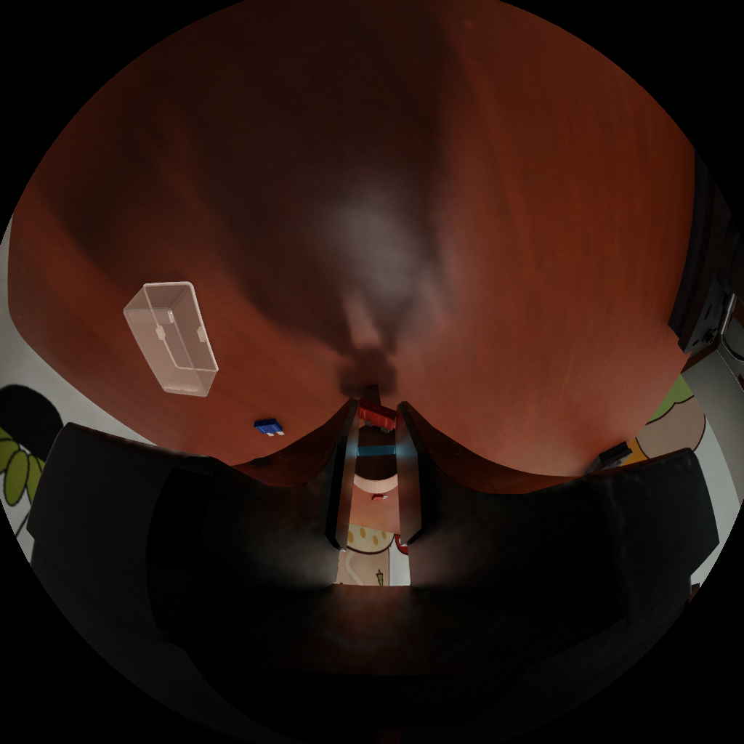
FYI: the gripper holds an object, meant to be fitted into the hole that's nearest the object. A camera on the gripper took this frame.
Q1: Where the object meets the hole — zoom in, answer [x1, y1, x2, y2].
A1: [310, 380, 410, 480]
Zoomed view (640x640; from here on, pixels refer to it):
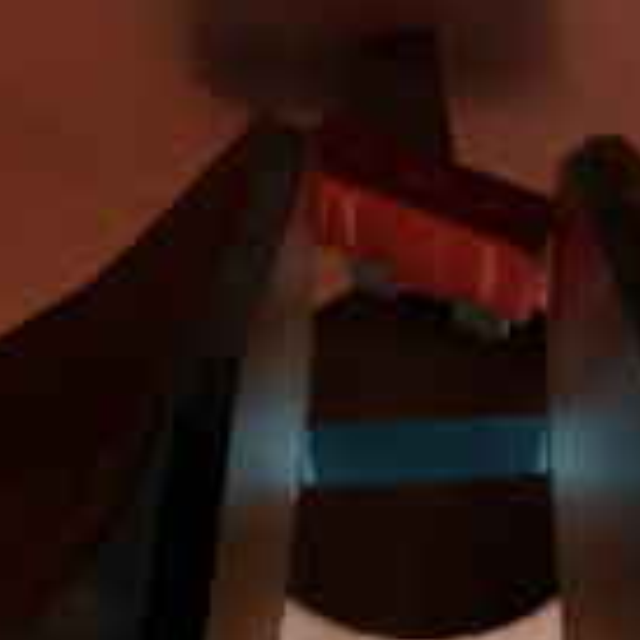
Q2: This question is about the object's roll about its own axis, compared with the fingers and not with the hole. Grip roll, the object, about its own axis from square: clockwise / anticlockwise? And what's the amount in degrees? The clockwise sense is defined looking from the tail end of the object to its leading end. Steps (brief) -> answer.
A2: Across its leading end, its midline runs from [348, 279] to [505, 340]
Square in the fingers, that would run from [340, 307] to [512, 311]
So it's rolled about 23° clockwise
So: Clockwise, 23°
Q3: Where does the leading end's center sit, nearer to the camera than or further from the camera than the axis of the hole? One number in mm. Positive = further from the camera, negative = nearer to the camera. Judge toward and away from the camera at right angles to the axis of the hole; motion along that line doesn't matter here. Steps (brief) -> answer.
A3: Leading end at [426, 309], hole at [424, 451]
Gap along the axis ≈ 0.3 mm
Pushed straight in, it lands at [426, 311]
Its miss has a component of 139.5 px further from the camera
Scale that way ≈ 10.85 px/mm
Offset = 139.5 / 10.85 = 12.9 mm
So: 12.9
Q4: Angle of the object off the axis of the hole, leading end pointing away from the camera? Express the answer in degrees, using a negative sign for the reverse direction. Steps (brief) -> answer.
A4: If it were straight, the object would be seen about 30° from end-on
It's seen about 29° from end-on
Its tail end leans 30 - 29 = 1° nearer to the camera, so its leading end points further from the camera
So: 1
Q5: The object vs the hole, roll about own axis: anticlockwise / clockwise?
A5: Clockwise
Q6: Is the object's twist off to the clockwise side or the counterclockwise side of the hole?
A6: clockwise
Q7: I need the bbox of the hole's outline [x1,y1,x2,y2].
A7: [303, 416, 548, 484]
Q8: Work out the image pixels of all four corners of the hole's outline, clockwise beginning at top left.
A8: [303, 429], [543, 416], [548, 471], [304, 484]
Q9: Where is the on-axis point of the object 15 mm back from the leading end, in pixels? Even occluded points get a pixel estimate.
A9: [427, 213]
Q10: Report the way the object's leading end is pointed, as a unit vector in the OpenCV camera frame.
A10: [0.01, 0.66, 0.75]
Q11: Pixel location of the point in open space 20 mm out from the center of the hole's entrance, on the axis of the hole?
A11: [420, 330]
